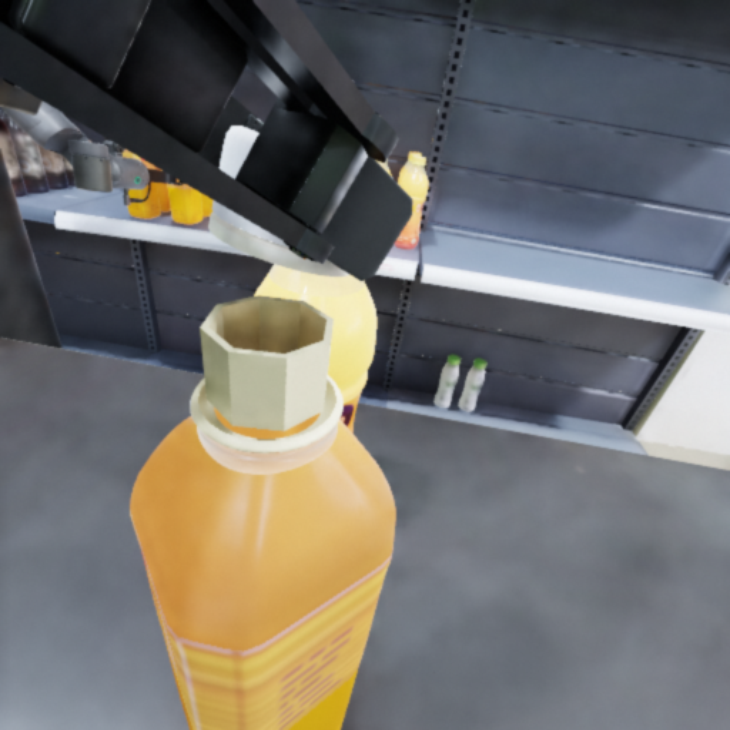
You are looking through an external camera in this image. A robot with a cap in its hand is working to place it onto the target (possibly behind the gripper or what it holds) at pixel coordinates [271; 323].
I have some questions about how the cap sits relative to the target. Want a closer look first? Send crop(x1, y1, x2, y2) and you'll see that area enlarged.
crop(140, 130, 420, 410)
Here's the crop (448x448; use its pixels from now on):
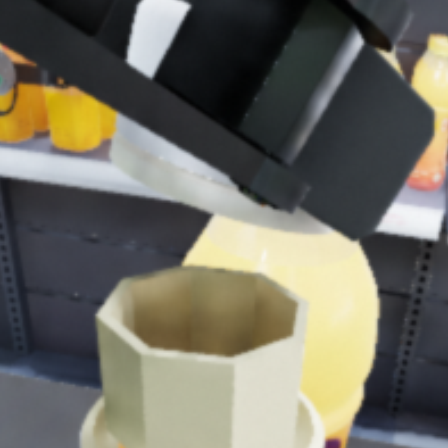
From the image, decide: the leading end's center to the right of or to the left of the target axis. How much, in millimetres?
right, 2 mm
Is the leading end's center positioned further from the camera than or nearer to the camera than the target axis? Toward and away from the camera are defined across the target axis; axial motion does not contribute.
further
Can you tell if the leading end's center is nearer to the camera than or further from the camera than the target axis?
further
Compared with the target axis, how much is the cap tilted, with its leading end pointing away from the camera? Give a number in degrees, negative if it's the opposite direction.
-5.5
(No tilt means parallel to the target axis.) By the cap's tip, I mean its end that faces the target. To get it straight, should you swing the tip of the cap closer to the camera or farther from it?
farther
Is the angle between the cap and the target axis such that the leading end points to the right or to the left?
left
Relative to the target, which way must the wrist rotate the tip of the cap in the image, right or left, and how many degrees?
Right, 12.7 degrees
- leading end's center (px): (229, 191)
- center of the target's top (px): (209, 308)
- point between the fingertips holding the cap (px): (304, 133)
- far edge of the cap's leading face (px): (226, 167)
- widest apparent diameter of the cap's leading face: 238 px
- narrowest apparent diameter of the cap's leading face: 50 px
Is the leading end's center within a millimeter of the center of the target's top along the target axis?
no
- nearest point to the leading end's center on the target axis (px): (210, 238)
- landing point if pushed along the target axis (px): (227, 252)
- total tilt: 13.8 degrees
